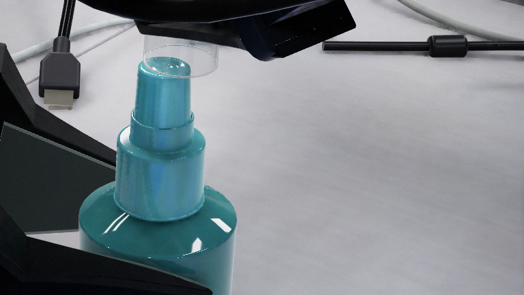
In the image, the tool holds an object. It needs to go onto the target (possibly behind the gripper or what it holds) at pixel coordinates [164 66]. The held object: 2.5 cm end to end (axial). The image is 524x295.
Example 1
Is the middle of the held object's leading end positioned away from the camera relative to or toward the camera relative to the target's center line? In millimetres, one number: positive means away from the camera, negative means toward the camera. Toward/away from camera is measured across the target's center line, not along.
0.2
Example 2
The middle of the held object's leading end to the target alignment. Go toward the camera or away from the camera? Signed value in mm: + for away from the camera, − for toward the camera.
-0.2
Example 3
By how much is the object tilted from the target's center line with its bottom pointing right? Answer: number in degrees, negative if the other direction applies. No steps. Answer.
0
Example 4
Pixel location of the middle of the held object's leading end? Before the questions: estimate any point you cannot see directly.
(180, 61)
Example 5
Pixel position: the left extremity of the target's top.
(137, 64)
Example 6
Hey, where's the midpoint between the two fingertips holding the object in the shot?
(170, 12)
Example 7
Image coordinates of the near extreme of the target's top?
(163, 77)
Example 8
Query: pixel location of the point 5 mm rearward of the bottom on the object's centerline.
(181, 44)
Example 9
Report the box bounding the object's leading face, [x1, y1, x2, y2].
[143, 45, 218, 78]
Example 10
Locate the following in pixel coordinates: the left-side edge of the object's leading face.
(142, 59)
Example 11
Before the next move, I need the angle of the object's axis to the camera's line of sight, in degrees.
64°
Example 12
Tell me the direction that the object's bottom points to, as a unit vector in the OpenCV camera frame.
[-0.09, 0.86, 0.50]
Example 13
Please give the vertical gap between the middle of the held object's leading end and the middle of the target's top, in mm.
1.6 mm
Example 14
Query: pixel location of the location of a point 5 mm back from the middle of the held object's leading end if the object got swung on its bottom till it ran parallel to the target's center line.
(181, 44)
